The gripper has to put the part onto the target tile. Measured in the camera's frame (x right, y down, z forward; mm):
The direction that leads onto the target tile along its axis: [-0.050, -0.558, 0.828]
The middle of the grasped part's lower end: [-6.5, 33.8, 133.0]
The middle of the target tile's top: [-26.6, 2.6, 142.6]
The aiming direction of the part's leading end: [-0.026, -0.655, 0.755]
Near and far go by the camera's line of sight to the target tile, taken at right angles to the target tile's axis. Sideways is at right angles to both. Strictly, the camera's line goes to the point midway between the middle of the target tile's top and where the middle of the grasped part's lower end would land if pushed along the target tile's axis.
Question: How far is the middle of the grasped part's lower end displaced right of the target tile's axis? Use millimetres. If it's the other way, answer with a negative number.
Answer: 21

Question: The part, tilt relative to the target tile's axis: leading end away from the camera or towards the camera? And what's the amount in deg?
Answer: towards, 7.1 deg

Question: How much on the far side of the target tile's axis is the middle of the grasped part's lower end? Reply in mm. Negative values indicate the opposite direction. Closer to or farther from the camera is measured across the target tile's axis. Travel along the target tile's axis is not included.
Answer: 18

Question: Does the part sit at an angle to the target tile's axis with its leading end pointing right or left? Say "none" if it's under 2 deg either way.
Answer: none
